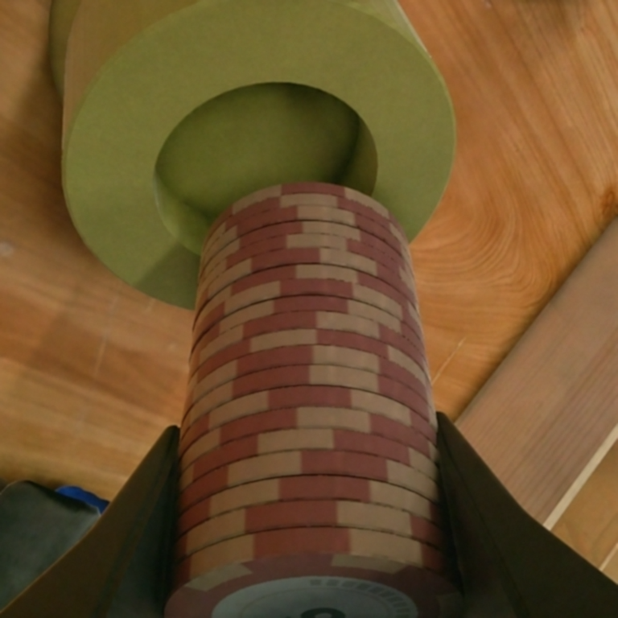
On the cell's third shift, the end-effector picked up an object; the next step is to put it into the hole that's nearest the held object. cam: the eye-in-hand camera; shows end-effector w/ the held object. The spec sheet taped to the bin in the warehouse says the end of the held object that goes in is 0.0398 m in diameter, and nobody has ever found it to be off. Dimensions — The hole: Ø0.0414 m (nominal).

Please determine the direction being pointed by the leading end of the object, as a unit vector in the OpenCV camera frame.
[-0.02, -0.74, 0.68]
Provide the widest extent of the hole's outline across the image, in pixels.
227 px
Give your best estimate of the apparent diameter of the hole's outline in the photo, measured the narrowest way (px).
181 px
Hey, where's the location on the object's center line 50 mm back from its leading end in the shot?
(311, 504)
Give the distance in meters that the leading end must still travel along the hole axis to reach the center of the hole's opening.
0.0070 m
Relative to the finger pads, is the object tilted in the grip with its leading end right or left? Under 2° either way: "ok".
ok
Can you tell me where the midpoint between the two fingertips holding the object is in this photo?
(314, 452)
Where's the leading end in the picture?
(305, 263)
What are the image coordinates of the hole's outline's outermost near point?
(240, 86)
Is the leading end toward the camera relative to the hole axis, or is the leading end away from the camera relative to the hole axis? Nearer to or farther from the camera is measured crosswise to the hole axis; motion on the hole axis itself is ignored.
Away
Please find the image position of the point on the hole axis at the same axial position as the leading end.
(274, 209)
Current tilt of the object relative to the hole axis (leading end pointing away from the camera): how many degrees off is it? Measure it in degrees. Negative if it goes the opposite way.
2.2
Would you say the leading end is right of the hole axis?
Yes
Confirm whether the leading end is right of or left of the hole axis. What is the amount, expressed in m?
Right, 0.0029 m
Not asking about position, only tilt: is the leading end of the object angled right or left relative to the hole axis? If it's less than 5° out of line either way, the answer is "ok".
Right
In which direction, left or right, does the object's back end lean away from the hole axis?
Left
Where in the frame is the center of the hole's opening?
(268, 184)
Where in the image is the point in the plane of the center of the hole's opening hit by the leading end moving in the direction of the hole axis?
(298, 239)
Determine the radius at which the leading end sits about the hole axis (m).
0.0154 m
